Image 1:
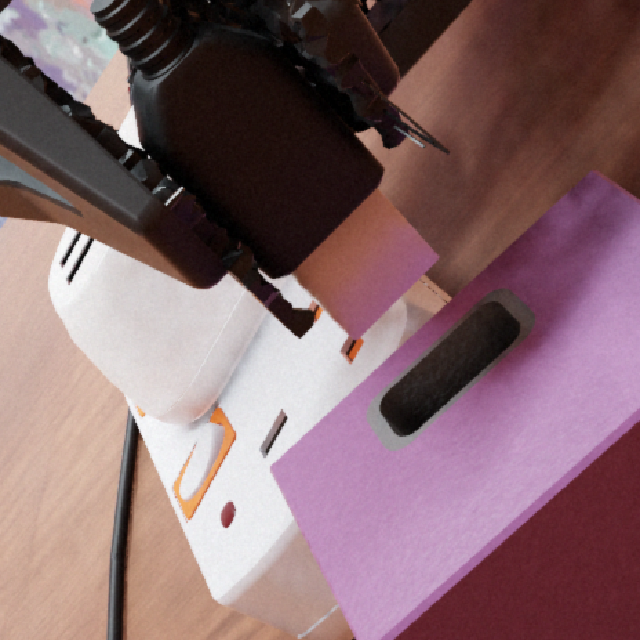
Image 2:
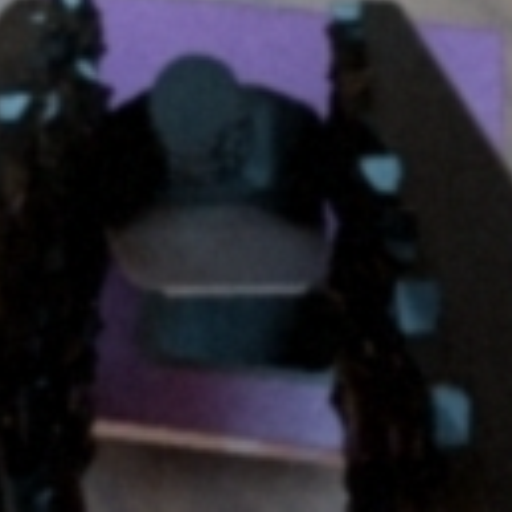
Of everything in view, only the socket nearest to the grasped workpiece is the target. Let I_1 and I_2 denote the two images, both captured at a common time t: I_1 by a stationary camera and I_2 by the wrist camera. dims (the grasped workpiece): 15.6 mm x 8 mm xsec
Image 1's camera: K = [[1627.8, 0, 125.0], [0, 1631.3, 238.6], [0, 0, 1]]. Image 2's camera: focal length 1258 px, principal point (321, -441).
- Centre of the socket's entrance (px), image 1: (448, 368)
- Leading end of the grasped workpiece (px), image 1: (388, 292)
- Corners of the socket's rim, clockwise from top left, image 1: (374, 403), (492, 295), (527, 330), (402, 443)
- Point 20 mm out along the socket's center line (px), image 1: (327, 245)
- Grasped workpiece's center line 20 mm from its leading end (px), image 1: (268, 162)
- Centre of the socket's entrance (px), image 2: (252, 302)
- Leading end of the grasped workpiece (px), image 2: (236, 264)
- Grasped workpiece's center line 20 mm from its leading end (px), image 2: (220, 201)
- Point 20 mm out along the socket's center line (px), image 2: (244, 268)
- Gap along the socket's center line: 12 mm
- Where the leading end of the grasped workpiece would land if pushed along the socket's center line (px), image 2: (241, 285)
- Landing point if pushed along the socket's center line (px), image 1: (460, 365)
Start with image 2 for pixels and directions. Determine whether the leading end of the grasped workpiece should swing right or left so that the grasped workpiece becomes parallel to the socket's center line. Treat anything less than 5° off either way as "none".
none
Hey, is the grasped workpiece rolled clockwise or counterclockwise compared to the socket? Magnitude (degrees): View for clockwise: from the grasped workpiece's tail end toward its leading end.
7° counterclockwise
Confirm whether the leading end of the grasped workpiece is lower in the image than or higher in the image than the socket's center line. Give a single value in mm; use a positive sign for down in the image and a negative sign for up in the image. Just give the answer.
-1
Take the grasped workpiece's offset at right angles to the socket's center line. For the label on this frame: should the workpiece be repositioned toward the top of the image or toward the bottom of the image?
Bottom
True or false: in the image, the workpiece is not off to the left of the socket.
False
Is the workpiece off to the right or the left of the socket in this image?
The left
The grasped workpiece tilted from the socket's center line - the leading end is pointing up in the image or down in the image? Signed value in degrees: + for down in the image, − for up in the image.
3
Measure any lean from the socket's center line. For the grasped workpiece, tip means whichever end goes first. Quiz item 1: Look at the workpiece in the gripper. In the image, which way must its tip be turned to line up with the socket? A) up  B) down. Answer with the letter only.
A
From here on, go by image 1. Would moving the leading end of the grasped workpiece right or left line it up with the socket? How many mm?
1 mm left
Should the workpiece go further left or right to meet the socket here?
left
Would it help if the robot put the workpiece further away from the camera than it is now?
Yes
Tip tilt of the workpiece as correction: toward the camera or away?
As correction, the tip should be tilted 3° toward the camera.
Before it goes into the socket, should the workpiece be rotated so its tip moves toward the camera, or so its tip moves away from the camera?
It should be rotated so its tip moves toward the camera.
